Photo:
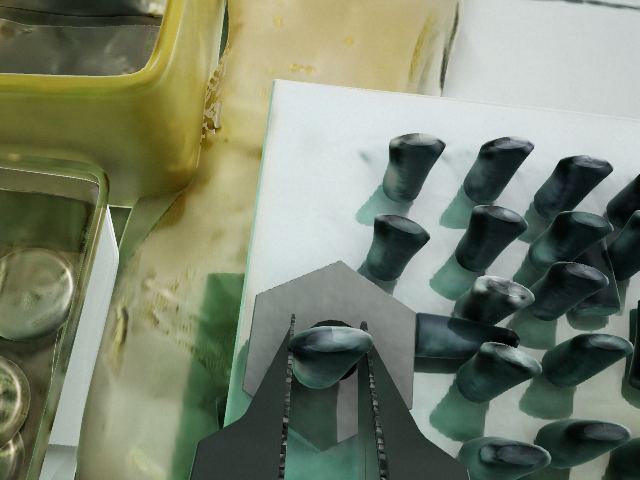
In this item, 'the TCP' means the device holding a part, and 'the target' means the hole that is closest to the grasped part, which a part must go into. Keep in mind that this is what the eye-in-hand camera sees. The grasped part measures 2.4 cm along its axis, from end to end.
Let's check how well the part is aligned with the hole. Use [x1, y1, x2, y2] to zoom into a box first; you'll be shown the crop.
[240, 260, 420, 440]
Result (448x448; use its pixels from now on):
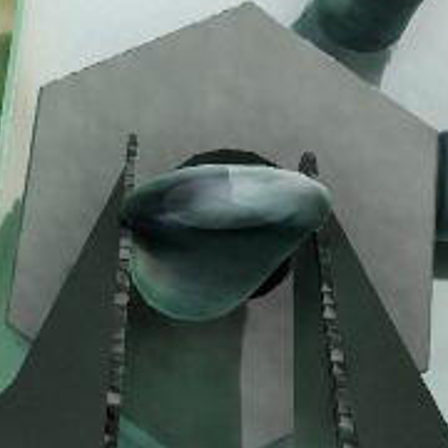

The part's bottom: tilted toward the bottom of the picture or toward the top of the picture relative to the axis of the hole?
up

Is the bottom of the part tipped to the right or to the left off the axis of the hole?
left

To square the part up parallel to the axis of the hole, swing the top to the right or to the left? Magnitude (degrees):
left, 3°

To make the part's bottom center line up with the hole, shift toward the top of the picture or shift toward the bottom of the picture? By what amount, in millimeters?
up, 3 mm

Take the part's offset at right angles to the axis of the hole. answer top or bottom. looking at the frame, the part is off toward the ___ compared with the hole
bottom

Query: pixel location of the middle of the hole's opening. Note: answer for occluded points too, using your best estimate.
(229, 223)

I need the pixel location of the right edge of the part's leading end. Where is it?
(261, 253)

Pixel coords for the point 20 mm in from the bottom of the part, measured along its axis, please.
(222, 214)

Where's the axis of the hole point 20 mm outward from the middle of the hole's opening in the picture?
(249, 171)

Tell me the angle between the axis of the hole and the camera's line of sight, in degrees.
11°

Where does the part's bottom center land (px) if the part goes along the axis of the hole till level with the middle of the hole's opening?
(192, 257)
